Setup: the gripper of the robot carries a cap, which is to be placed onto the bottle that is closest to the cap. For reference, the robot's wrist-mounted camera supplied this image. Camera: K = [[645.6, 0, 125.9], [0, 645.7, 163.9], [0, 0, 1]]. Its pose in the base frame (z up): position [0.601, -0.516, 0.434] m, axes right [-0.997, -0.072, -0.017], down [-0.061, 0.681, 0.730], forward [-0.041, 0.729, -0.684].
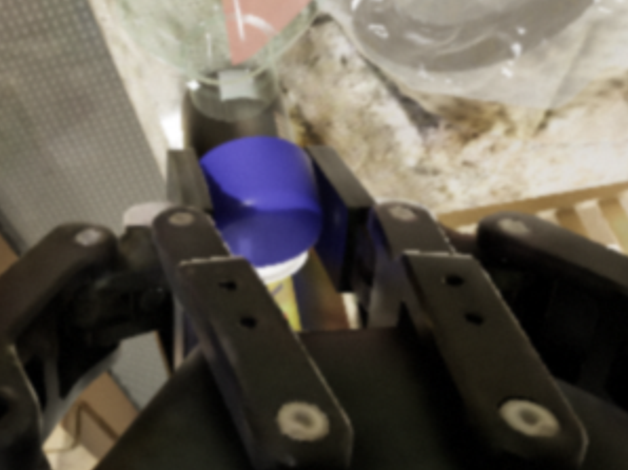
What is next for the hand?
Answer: Swing the cap's tail end 3° toward the camera, pivoting on its leading end. Shift the cap 2.1 mm toward the camera. Then slide it straight on.

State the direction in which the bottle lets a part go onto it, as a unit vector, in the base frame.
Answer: [0.00, 0.00, -1.00]

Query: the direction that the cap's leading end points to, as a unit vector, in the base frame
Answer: [0.04, -0.05, -1.00]

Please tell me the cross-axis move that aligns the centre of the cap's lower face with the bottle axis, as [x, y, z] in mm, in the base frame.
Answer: [1.2, -1.8, 0.0]

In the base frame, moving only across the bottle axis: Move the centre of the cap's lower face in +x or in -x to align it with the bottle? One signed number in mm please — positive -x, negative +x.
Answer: -1.2
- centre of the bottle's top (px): (234, 89)
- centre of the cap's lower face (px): (250, 176)
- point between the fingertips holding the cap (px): (246, 180)
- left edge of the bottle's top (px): (190, 96)
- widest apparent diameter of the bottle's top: 90 px
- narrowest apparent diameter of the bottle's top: 67 px
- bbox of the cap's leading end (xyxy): [189, 135, 311, 211]
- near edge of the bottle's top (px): (229, 54)
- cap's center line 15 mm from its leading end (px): (259, 224)
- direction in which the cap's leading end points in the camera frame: [-0.02, -0.76, 0.64]
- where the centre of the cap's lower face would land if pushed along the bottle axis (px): (237, 94)
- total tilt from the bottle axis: 4°
